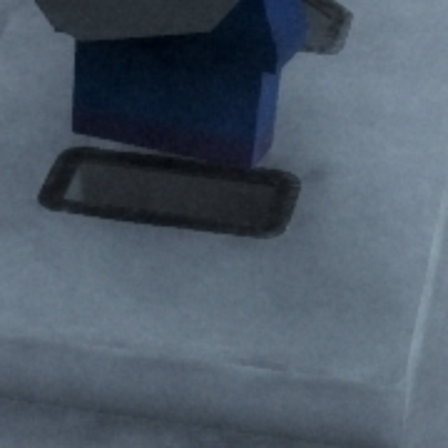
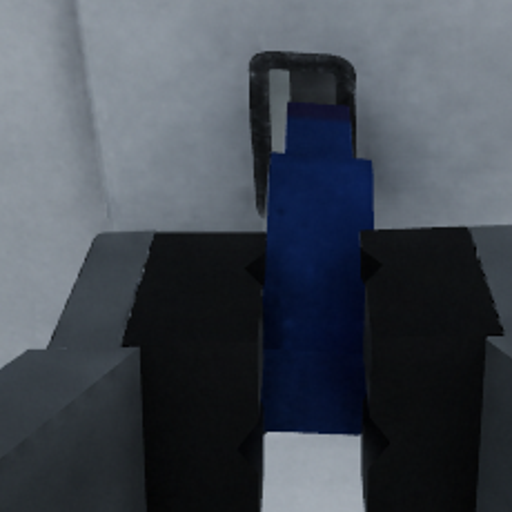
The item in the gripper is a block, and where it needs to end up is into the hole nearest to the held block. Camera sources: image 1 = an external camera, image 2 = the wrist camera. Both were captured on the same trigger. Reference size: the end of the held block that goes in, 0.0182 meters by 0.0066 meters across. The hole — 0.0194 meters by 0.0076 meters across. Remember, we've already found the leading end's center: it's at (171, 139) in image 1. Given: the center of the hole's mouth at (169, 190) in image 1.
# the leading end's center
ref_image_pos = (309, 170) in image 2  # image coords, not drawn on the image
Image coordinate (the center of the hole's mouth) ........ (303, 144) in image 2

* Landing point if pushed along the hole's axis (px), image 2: (316, 143)
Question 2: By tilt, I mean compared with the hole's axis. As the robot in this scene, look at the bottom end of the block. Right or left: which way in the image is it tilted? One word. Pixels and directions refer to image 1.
left
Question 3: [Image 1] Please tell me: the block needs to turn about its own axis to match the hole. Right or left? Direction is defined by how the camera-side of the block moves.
Right
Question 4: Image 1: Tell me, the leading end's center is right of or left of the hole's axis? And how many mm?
Right, 0.2 mm
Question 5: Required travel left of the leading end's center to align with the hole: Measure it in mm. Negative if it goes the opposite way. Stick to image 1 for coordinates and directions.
0.2
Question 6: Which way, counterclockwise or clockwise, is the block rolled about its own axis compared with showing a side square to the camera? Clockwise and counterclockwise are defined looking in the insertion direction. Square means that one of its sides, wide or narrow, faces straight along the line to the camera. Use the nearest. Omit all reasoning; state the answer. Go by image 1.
Clockwise
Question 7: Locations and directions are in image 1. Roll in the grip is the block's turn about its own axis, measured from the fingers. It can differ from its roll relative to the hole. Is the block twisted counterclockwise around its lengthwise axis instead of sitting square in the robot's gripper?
No
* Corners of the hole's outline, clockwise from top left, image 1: (80, 158), (276, 182), (263, 224), (60, 199)
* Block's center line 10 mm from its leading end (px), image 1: (180, 40)
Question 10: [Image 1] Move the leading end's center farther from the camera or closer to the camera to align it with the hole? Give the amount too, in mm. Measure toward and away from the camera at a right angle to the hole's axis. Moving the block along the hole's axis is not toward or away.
Closer, 1.5 mm
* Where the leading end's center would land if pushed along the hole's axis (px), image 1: (171, 182)
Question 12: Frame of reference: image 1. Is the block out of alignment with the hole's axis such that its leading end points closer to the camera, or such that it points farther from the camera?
Closer
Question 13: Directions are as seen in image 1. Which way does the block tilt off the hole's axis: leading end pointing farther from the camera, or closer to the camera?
Closer
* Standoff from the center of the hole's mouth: 4.8 mm
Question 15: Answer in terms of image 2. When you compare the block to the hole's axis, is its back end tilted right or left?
Right
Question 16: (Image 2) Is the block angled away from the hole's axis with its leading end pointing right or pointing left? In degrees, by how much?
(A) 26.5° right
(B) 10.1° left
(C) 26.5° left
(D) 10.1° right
B
